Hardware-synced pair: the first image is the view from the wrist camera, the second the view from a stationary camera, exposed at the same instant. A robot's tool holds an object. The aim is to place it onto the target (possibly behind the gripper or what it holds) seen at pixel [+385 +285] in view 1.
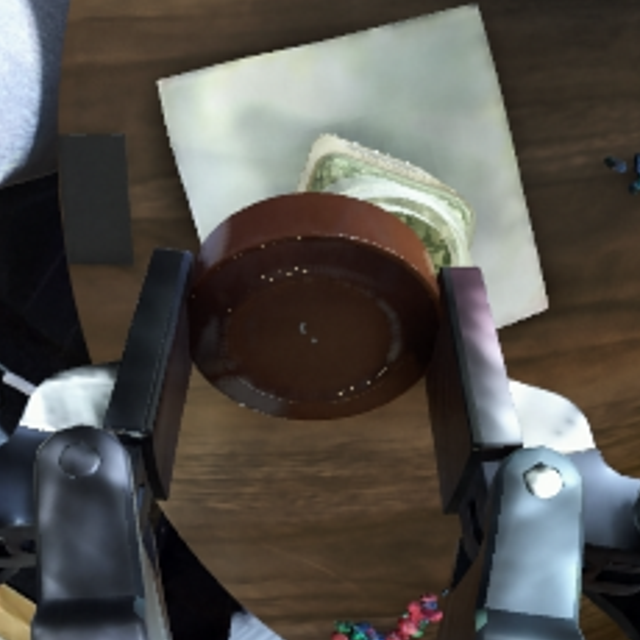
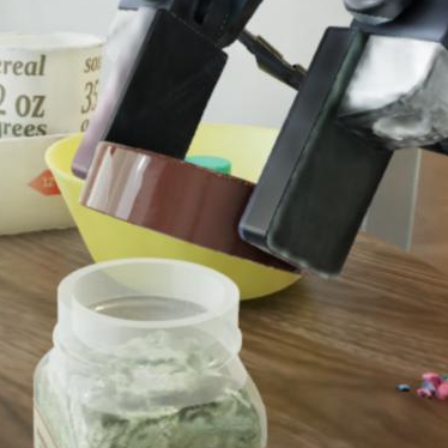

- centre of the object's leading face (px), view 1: (313, 295)
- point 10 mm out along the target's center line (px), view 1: (391, 299)
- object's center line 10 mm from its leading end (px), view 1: (314, 332)
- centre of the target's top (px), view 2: (148, 289)
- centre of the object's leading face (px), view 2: (191, 239)
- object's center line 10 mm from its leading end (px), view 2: (207, 188)
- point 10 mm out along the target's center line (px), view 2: (149, 243)
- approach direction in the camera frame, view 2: [-0.02, 0.95, 0.31]
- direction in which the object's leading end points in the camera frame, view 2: [-0.31, 0.95, 0.03]
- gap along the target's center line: 15.7 mm
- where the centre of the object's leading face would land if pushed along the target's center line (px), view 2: (188, 315)
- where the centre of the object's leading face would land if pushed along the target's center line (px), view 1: (312, 272)

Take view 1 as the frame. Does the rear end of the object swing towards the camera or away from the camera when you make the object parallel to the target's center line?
towards

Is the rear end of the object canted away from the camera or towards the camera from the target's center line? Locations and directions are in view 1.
away

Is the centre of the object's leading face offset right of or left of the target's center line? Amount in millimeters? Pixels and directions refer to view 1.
left, 13.9 mm

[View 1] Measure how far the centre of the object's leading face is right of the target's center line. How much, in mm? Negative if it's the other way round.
-13.9

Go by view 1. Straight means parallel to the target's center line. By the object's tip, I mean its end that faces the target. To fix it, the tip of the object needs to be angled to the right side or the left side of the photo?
It needs to be angled to the left side.

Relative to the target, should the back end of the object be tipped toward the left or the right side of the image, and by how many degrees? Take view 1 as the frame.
Toward the right side, 5 degrees

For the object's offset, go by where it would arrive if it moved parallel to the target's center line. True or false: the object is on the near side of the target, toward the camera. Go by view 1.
True

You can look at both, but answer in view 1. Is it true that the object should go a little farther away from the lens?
Yes

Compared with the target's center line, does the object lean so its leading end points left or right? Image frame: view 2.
left

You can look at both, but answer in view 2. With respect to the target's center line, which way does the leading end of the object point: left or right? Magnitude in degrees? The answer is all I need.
left, 16°

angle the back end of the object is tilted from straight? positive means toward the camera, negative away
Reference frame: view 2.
-17°

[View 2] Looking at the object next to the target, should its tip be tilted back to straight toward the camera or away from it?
Its tip should be tilted back away from the camera.
